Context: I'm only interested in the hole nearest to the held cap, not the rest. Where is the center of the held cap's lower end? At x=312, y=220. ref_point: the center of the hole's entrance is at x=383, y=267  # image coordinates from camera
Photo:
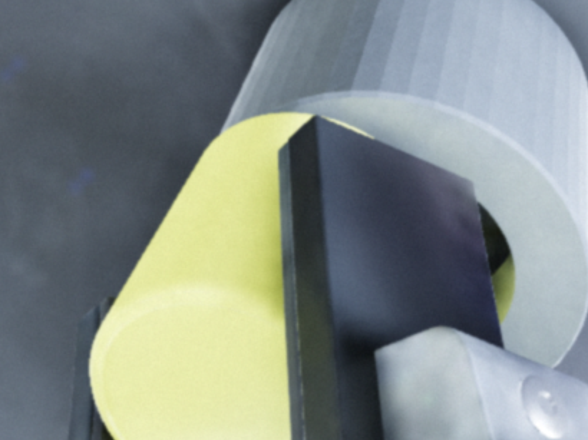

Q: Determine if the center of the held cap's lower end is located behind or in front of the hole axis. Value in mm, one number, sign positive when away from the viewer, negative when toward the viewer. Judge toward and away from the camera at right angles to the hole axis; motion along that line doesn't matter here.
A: -5
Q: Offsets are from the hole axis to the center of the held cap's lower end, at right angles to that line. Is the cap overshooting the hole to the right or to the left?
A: left
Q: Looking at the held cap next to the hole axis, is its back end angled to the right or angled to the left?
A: left
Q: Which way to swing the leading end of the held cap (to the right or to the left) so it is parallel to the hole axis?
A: left
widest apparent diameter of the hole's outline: 263 px
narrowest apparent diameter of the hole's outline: 202 px
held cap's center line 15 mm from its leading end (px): x=273, y=311
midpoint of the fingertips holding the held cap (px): x=265, y=245
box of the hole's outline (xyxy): [256, 159, 514, 367]
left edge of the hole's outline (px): x=258, y=230
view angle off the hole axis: 43°
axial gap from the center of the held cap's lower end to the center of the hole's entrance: 1 mm
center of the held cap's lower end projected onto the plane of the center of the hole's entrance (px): x=314, y=213
